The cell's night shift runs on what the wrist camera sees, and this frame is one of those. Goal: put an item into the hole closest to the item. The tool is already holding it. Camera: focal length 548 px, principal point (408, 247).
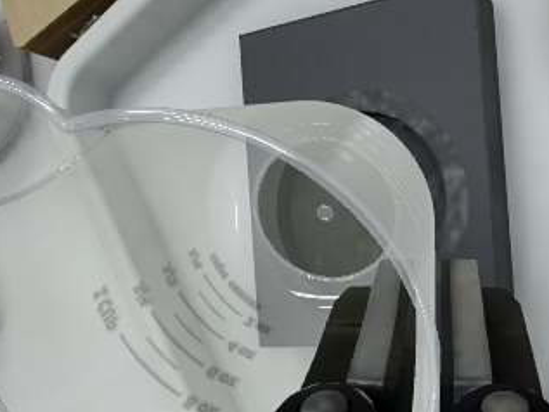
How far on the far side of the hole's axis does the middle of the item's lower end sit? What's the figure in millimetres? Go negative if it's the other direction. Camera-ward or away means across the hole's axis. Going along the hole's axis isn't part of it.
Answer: -11.2
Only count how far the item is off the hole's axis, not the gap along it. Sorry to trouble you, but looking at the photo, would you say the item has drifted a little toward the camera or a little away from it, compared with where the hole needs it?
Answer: toward
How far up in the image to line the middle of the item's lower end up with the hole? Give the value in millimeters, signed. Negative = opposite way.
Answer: 2.9
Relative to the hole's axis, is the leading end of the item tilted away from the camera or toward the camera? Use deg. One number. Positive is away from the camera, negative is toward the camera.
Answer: 16
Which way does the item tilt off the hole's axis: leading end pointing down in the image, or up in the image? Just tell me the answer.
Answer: up
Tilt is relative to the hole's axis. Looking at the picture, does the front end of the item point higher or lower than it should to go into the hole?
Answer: higher
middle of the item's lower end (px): (325, 211)
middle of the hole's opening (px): (356, 206)
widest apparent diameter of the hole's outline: 190 px
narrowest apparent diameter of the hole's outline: 169 px
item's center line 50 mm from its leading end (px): (266, 278)
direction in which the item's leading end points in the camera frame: [0.12, -0.36, 0.93]
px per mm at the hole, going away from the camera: 2.3
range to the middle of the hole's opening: 21.2 cm
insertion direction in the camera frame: [0.37, -0.01, 0.93]
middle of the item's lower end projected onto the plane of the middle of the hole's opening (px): (381, 217)
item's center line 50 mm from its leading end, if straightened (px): (211, 200)
